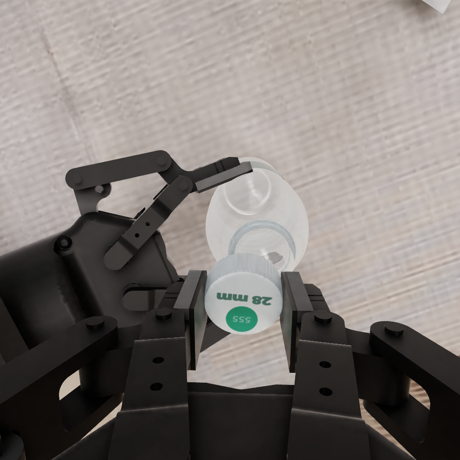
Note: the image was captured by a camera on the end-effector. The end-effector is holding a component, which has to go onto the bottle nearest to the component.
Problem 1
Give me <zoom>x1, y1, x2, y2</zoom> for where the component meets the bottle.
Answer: <zoom>140, 180, 300, 340</zoom>
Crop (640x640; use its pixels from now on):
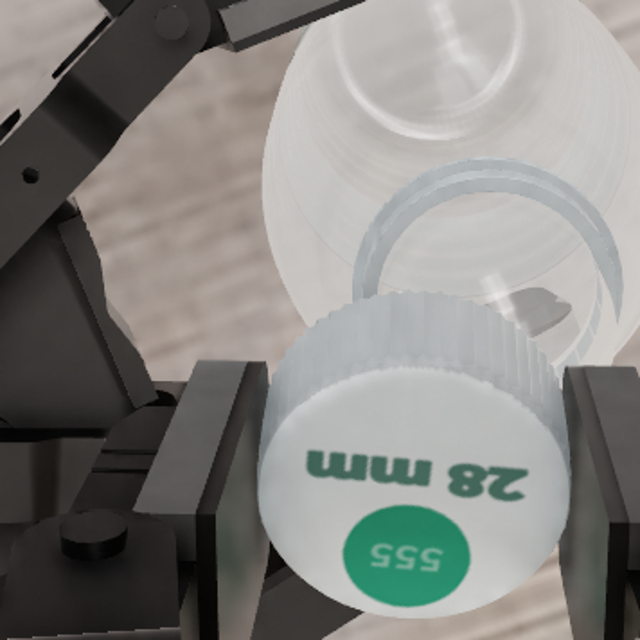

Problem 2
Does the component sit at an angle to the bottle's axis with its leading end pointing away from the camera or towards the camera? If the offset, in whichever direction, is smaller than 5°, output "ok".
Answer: Towards

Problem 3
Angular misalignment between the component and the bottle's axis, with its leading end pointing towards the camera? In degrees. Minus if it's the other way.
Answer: 12

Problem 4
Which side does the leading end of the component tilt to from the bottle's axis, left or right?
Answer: Right

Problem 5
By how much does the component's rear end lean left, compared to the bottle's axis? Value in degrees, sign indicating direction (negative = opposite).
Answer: 3

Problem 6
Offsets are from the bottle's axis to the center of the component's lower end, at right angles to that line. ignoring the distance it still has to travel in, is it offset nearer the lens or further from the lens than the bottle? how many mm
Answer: further from the lens, 4.3 mm

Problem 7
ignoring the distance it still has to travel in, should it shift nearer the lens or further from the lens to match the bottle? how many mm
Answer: nearer the lens, 4.3 mm

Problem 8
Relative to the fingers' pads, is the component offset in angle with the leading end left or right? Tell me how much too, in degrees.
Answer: 0°

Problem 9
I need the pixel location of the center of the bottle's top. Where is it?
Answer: (496, 336)

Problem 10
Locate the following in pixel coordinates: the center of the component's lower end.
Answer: (414, 420)

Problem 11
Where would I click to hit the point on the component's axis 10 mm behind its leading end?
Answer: (414, 478)

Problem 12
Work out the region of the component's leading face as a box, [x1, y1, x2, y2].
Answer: [265, 288, 565, 542]

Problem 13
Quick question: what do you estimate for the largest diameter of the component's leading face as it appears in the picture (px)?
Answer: 301 px

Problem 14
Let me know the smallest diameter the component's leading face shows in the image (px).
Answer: 253 px

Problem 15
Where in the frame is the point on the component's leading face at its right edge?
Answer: (565, 406)

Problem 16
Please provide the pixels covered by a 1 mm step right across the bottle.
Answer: 9.3

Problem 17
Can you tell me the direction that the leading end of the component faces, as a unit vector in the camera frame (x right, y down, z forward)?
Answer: [0.04, -0.43, 0.90]

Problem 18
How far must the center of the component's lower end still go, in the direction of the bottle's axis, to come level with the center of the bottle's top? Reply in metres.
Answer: 0.0109 m

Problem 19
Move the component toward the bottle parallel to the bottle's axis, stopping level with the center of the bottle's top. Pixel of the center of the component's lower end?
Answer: (412, 383)

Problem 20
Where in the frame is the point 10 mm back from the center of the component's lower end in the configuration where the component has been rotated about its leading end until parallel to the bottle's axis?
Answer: (416, 459)
